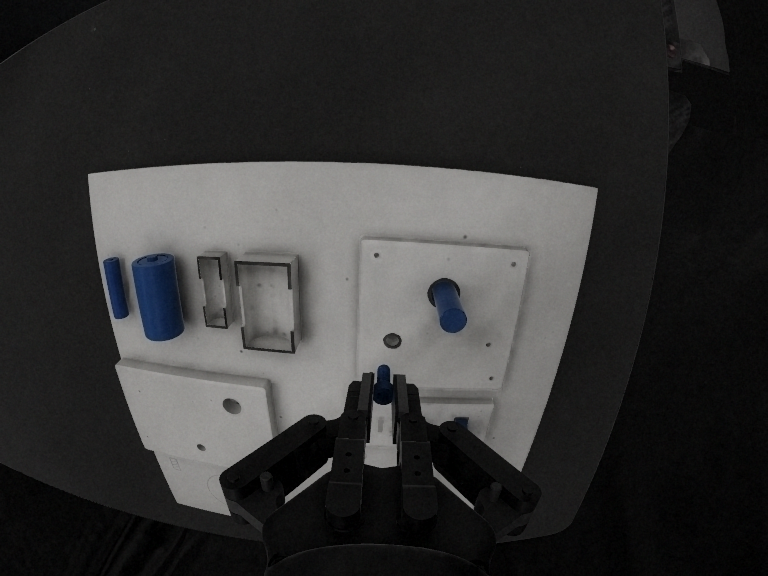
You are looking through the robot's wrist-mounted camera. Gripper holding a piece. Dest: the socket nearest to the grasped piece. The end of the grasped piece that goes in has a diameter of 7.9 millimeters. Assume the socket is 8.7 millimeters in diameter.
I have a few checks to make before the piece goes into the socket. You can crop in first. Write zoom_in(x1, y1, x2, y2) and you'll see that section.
zoom_in(310, 330, 410, 430)
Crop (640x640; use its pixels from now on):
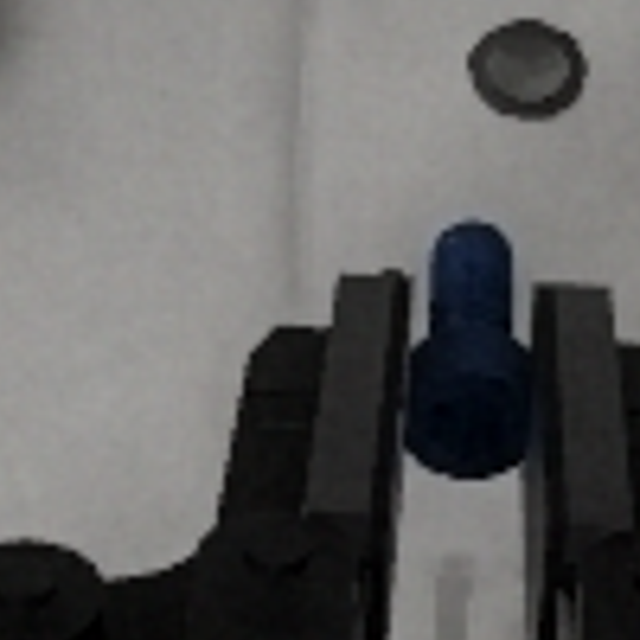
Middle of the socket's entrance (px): (528, 70)
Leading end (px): (472, 254)
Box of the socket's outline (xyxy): [488, 35, 567, 105]
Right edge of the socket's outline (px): (568, 71)
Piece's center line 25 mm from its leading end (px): (469, 409)
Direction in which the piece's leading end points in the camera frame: [0.01, -0.37, 0.93]
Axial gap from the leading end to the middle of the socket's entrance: 3.39 cm
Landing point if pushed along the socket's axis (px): (481, 82)
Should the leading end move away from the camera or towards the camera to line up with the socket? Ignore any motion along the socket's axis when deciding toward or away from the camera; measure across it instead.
Towards
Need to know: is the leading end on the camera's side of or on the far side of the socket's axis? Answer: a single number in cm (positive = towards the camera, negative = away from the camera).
-0.17
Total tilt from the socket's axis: 1°
